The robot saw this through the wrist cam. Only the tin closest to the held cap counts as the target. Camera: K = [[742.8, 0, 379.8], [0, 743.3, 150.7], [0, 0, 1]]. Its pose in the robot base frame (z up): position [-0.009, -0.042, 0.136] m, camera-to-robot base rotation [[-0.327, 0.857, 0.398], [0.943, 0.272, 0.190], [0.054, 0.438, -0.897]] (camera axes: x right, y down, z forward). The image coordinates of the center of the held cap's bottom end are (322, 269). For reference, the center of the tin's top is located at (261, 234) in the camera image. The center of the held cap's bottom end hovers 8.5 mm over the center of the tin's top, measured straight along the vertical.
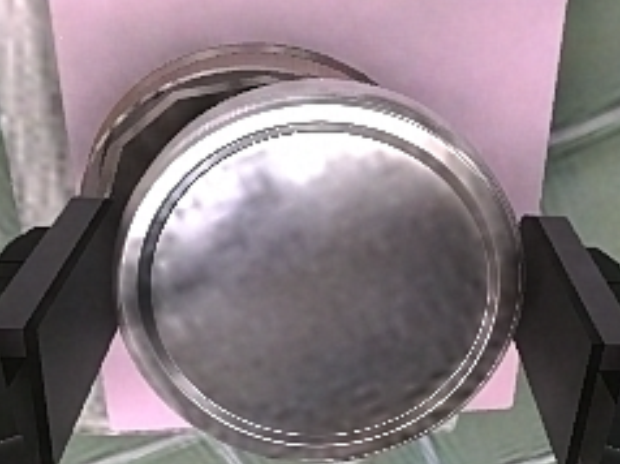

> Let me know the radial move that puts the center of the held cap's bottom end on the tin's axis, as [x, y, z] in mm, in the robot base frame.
[1.7, -11.1, 0.0]

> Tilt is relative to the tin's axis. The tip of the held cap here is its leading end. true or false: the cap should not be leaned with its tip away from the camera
true

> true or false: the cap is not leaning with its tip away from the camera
false

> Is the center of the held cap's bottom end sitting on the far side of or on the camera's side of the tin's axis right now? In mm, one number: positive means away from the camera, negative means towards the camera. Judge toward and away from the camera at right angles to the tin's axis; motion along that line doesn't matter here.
0.6

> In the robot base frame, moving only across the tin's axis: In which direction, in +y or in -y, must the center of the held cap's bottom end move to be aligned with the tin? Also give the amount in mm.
11.1 mm -y

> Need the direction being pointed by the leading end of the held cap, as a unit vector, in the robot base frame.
[0.15, 0.04, -0.99]

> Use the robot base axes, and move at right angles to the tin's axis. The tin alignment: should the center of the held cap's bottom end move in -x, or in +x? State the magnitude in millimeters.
1.7 mm +x

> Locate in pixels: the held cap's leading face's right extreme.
(511, 285)

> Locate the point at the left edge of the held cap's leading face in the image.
(123, 253)

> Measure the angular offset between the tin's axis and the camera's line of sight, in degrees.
33

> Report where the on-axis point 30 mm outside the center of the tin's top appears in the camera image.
(242, 347)

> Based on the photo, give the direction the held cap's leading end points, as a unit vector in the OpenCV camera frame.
[-0.06, -0.30, 0.95]

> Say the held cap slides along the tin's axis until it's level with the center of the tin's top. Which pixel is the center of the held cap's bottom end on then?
(323, 242)

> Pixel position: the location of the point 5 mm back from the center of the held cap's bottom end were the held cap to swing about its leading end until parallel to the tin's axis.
(322, 287)

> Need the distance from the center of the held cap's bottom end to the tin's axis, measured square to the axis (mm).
11.3

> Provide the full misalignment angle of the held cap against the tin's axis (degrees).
9
